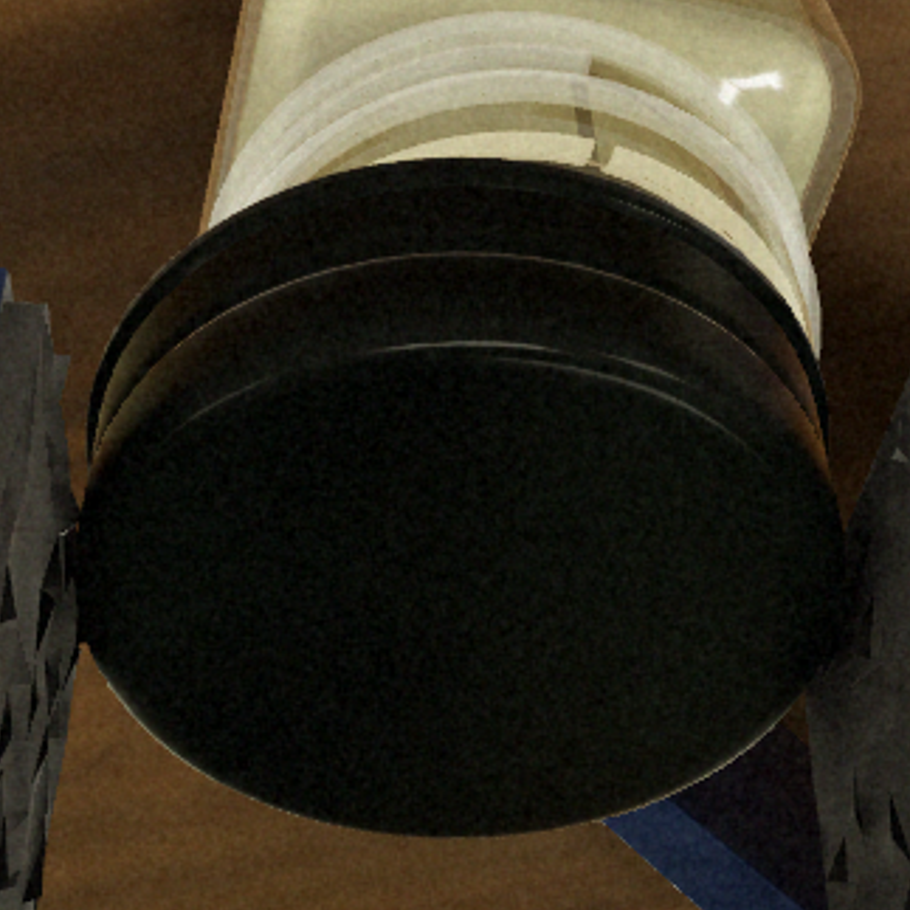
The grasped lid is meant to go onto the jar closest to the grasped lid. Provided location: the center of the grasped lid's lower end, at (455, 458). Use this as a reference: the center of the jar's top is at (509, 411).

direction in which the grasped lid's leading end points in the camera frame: [0.01, -0.70, 0.71]
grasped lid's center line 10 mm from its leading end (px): (457, 588)
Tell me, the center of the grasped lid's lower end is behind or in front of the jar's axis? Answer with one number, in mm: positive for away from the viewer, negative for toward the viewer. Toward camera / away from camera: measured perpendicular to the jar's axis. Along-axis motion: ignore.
+0.3
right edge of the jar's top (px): (820, 400)
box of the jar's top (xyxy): [203, 125, 814, 647]
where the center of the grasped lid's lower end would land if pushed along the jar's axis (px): (455, 417)
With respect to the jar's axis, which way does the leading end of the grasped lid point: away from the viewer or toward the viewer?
toward
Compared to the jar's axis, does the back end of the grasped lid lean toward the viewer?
no
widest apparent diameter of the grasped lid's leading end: 735 px
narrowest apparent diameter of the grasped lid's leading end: 537 px
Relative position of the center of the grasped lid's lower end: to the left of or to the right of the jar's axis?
left
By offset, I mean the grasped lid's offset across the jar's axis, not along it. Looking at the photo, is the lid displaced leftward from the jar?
Yes
